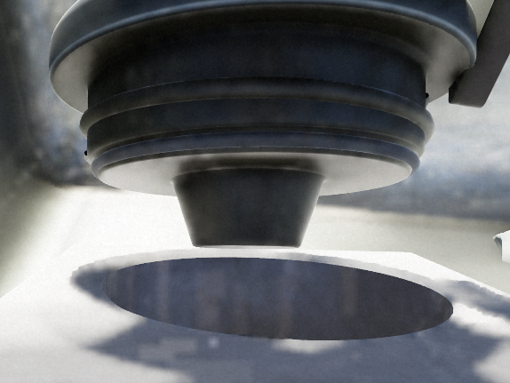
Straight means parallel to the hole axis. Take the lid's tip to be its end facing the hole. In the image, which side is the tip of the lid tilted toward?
Right
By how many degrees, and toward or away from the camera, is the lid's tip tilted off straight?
11 degrees, toward the camera.
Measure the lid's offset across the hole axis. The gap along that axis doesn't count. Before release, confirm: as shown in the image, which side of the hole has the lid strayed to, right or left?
Left
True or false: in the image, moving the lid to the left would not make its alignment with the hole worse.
False
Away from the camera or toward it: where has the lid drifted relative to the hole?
Toward it
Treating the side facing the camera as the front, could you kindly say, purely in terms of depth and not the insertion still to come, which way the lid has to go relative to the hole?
Toward the back
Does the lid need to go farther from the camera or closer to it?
Farther from the camera, by 2.6 mm.
